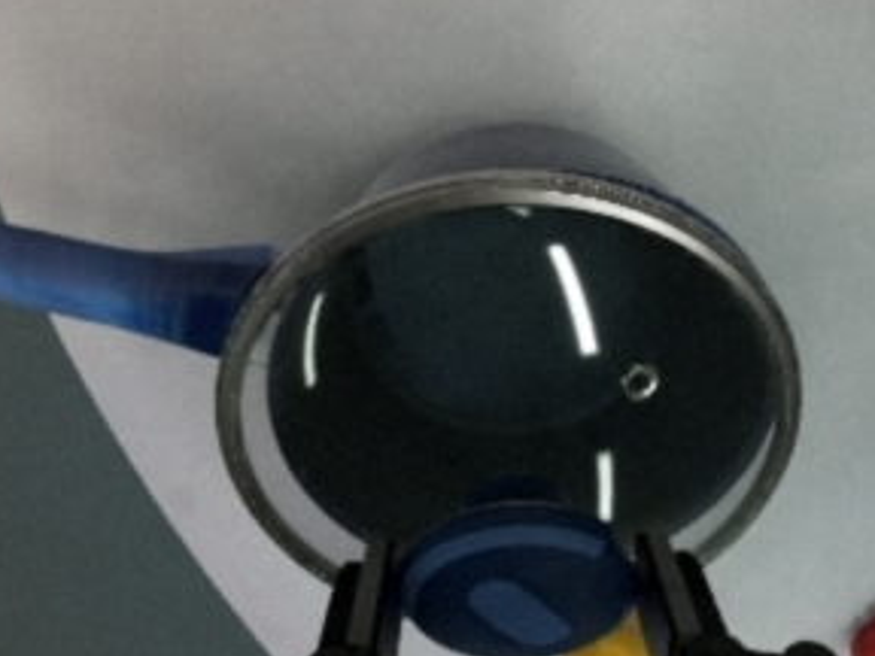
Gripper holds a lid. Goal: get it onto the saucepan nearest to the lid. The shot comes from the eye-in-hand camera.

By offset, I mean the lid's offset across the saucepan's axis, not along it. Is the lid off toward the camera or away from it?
toward
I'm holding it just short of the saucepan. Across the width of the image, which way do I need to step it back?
To the right.
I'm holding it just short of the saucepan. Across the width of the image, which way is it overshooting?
To the left.
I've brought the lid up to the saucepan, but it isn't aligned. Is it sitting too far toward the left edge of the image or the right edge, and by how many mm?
The left edge, 7.8 mm
